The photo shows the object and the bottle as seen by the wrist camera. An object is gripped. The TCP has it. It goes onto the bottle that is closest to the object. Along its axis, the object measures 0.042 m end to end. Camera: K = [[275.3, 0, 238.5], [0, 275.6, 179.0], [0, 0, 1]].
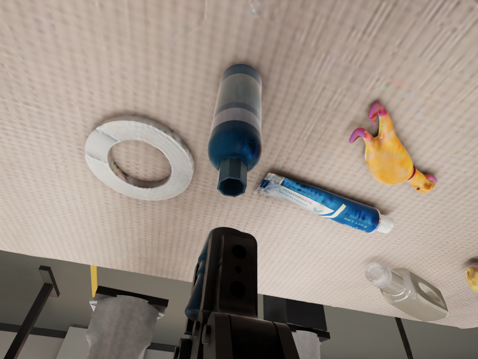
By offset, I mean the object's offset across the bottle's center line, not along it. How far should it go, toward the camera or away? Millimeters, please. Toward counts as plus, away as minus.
+2.2 mm
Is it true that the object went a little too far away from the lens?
Yes
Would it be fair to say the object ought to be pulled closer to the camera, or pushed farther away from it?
pulled
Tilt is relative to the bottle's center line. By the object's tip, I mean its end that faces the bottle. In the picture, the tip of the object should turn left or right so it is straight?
left
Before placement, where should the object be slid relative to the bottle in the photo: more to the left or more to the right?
It should be slid more to the left.
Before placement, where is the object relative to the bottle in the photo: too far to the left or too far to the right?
It's too far to the right.
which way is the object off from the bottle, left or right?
right
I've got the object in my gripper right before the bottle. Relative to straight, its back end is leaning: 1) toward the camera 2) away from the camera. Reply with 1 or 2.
1
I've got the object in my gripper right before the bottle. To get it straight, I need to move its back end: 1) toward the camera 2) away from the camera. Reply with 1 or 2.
2
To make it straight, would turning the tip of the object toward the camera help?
Yes
